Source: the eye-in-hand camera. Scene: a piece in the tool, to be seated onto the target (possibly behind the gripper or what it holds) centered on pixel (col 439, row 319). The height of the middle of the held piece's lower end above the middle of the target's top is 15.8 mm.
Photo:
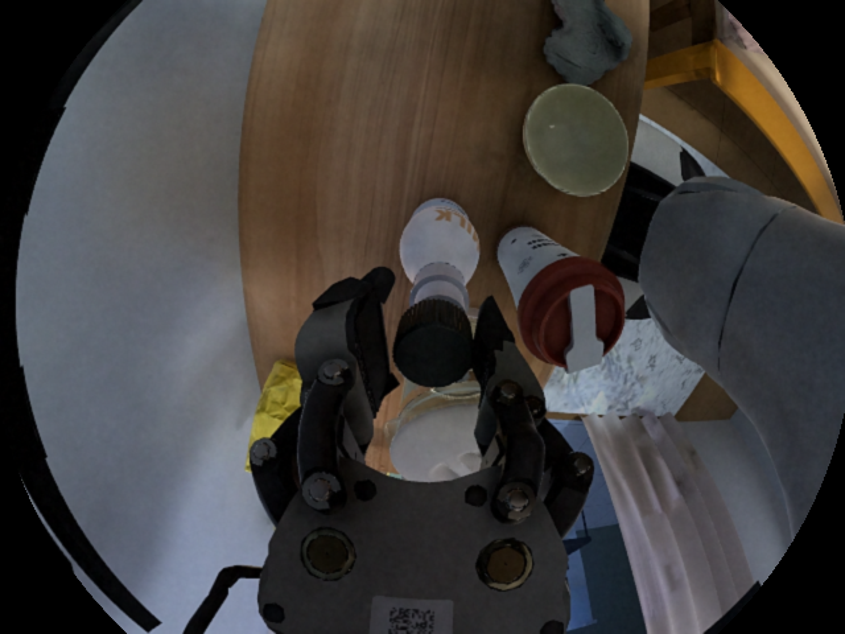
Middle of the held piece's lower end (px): (434, 331)
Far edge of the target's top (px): (438, 342)
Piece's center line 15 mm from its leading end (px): (433, 352)
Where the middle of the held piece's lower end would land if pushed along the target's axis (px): (435, 314)
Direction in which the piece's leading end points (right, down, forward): [0.05, -0.48, 0.87]
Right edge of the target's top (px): (466, 320)
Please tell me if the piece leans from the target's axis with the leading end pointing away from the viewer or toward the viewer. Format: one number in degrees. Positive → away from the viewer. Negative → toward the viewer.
0
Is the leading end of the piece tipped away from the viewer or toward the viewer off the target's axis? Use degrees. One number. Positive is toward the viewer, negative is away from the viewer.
0
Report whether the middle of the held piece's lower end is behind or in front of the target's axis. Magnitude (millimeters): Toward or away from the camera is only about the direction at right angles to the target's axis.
In front, 3.0 mm
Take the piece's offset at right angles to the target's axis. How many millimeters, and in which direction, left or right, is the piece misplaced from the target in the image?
1.9 mm, left
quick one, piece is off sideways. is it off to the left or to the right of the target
to the left
